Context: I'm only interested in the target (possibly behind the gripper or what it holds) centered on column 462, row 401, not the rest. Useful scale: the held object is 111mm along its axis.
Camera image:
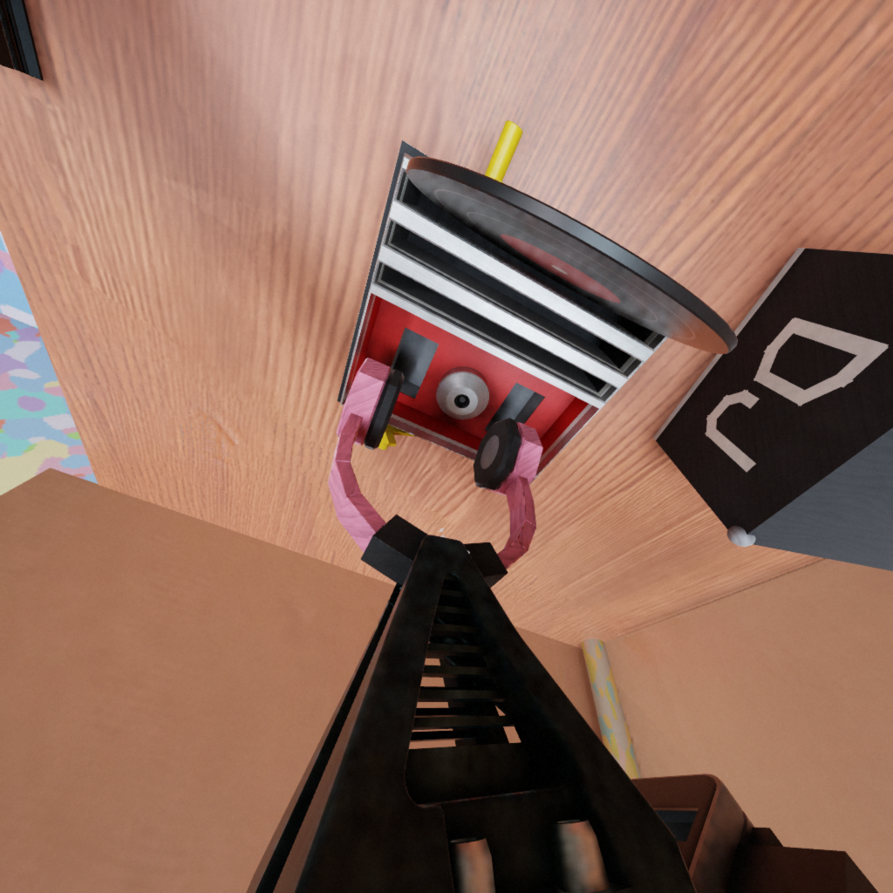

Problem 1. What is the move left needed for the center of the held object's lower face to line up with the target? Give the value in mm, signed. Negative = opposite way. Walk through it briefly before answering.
Leading end at (443, 414), target at (462, 401)
Gap along the axis ≈ 19.0 mm
Pushed straight on, it lands at (446, 400)
Its miss has a component of 16.0 px left
Scale that way ≈ 1.43 px/mm
Offset = 16.0 / 1.43 = 11.2 mm
Final answer: -11.2
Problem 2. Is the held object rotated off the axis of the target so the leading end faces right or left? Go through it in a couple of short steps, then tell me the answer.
Leading end at (443, 414)
50 mm back along its center line: (440, 465)
If it were straight, that would be at (433, 464)
The difference has a component of 7.7 px right
At about 1.95 px/mm, that's 7.7 / 1.95 = 3.9 mm
Its tail end leans asin(3.9 / 50) = 4° that way, so its leading end points left
Final answer: left
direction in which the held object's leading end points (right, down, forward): [0.02, -0.61, 0.79]
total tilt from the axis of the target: 5°
